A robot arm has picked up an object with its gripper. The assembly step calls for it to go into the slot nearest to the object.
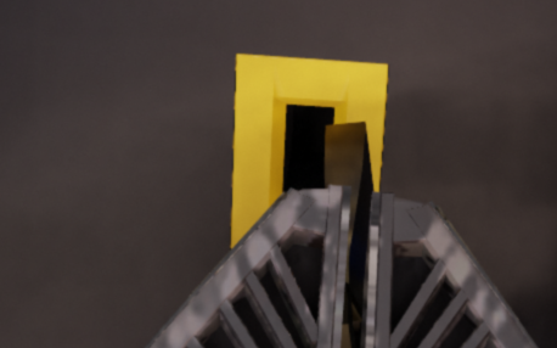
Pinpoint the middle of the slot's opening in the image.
(307,159)

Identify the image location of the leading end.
(351,170)

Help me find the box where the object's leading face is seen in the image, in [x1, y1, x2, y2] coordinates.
[325, 121, 376, 218]

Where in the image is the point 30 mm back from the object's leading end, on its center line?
(346,314)

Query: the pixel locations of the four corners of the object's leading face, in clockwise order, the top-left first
(325,125), (365,121), (376,214), (337,218)

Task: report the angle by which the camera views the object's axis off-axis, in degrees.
25°

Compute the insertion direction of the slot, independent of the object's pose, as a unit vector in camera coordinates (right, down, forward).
[0.05, -0.35, 0.94]

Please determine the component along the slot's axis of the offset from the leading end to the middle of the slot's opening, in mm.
13 mm

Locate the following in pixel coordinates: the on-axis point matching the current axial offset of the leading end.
(299,208)

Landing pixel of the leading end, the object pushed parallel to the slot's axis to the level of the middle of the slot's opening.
(355,124)

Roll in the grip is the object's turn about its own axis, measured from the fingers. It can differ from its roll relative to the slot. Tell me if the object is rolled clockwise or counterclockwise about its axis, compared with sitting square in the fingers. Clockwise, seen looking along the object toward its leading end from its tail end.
counterclockwise

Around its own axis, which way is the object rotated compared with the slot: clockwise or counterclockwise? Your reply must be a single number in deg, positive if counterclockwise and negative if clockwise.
10

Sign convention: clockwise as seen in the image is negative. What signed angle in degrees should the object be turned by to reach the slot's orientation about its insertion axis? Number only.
-10

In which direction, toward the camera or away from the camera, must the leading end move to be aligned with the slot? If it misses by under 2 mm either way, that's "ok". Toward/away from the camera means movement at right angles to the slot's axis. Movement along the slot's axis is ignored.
away
